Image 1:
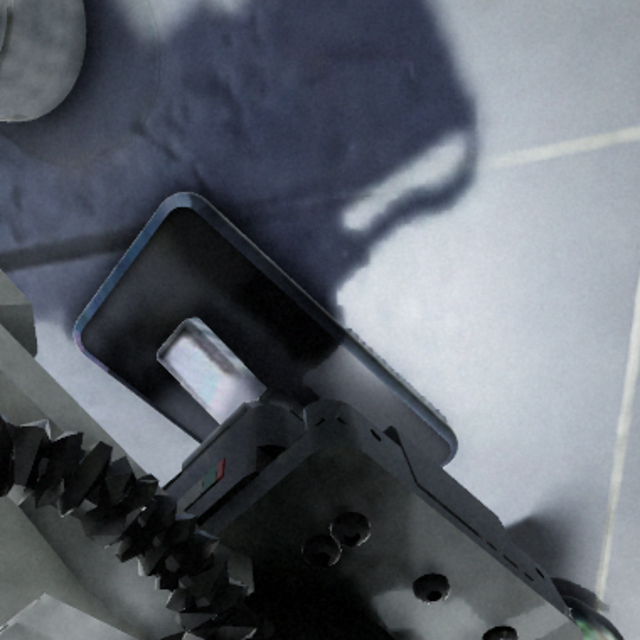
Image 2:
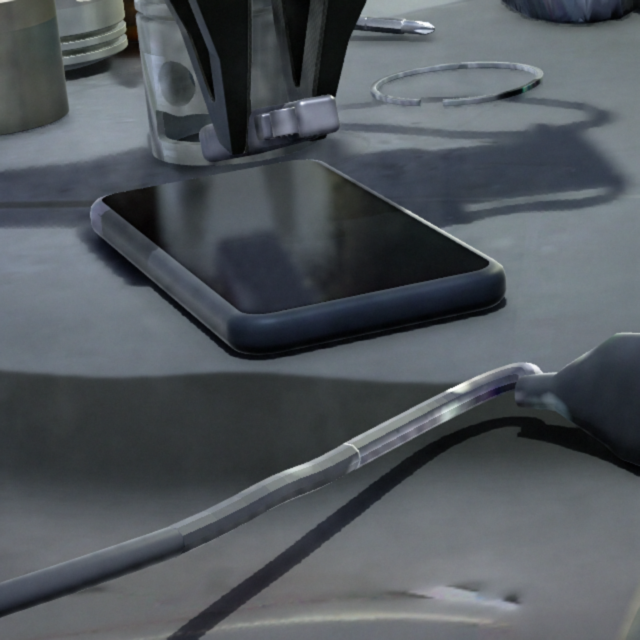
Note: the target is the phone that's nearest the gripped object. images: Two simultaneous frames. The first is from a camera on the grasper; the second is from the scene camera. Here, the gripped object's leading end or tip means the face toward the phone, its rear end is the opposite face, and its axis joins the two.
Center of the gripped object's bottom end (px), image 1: (256, 411)
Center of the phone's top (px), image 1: (270, 397)
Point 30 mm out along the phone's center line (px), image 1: (266, 435)
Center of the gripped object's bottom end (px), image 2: (269, 148)
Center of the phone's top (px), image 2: (281, 228)
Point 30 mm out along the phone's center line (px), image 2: (270, 125)
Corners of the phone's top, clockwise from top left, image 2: (84, 196), (314, 153), (513, 266), (240, 322)
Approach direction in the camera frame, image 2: [0.10, 0.95, 0.31]
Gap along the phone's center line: 21.8 mm
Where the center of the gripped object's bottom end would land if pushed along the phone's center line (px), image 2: (277, 223)
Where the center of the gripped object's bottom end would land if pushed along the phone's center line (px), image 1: (260, 386)
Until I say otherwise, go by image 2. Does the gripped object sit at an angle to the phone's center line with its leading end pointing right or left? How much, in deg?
Right, 4.5°
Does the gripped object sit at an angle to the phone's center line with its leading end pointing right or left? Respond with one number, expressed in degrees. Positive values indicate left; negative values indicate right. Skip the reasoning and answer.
-4.5
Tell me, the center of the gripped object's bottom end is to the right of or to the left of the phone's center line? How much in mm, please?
Left, 0.9 mm
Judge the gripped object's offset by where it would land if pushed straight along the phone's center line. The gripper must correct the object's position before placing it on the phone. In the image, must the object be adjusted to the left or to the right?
To the right
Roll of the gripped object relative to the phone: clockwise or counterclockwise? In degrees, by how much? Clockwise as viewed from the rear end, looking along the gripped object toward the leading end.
Clockwise, 0.6°
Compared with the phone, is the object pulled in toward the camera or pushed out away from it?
Pushed out
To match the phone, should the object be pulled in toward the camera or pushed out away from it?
Pulled in
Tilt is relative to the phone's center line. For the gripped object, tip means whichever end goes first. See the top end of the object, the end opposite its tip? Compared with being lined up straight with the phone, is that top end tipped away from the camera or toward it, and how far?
Away from the camera, 15.1 degrees.
